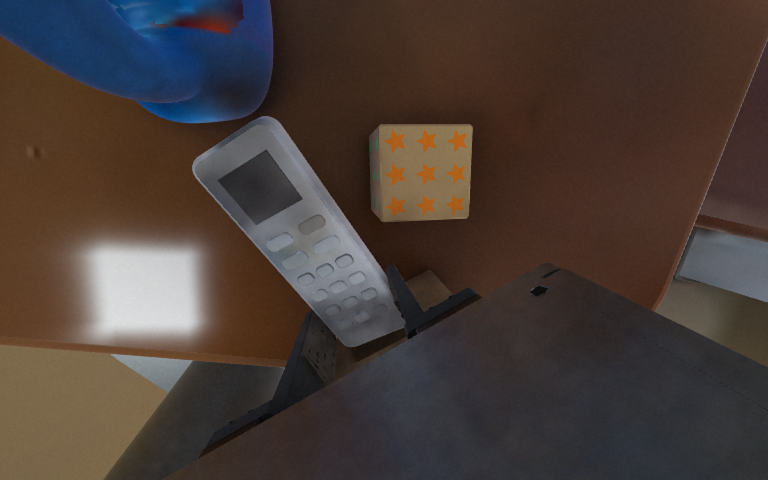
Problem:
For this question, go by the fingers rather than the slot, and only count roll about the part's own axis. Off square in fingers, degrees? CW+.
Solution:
+12°
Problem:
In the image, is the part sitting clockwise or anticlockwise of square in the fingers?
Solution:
clockwise
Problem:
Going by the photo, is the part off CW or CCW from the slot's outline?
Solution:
It's off 15° CW.
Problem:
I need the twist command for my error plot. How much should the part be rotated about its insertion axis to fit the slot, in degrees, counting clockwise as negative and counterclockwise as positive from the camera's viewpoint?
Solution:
15°
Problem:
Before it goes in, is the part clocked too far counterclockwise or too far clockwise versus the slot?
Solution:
clockwise
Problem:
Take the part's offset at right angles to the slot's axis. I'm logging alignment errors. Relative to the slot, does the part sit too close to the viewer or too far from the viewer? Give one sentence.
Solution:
It sits too far from the viewer.
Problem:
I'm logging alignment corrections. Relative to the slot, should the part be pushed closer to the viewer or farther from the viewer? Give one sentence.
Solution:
It should be pushed closer to the viewer.
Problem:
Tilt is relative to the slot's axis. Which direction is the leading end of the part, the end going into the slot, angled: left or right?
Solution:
right
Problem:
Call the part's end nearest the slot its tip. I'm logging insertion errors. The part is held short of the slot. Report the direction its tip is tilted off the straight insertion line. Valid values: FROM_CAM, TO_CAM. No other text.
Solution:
FROM_CAM
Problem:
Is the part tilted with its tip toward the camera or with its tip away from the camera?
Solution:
It's tilted 10° with its tip away from the camera.
